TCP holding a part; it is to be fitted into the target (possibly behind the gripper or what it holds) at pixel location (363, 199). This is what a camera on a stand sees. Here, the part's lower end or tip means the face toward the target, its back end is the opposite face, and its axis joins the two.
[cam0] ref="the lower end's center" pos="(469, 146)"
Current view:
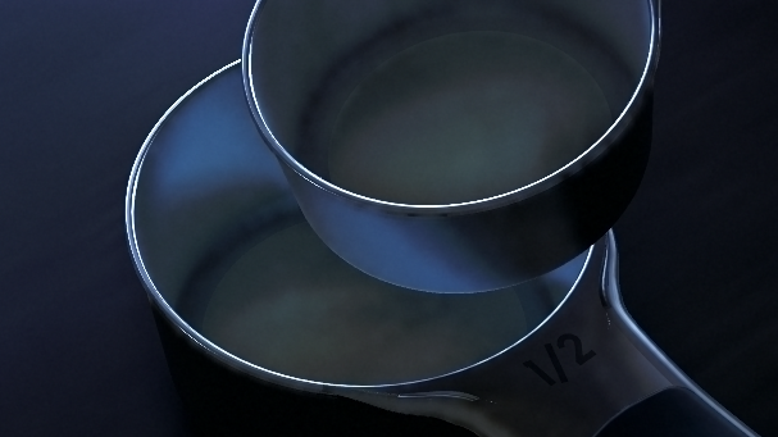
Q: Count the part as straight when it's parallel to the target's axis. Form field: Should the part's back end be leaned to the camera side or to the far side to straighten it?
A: The back end should be leaned 6.9° to the far side.

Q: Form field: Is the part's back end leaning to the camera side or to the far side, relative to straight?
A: The back end leans 6.9° to the camera side.

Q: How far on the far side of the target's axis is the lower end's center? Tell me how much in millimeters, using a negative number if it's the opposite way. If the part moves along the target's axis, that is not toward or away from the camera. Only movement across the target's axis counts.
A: 2.1

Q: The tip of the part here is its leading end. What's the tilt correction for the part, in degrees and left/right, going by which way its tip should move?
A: 8.9° left

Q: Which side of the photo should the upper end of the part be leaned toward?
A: The right.

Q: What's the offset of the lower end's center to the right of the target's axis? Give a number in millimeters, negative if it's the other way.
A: 15.8

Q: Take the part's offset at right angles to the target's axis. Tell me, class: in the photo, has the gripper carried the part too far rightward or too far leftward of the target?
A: It has carried it too far rightward.

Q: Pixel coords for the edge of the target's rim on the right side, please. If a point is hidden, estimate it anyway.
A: (595, 204)

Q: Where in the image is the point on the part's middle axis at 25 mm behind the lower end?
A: (447, 41)

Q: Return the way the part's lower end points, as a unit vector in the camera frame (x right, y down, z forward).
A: [0.19, 0.54, 0.82]

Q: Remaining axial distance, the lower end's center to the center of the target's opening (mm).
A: 10.0 mm

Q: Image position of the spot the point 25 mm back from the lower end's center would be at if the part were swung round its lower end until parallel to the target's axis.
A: (475, 24)

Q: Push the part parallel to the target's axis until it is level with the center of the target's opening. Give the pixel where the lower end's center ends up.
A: (467, 191)
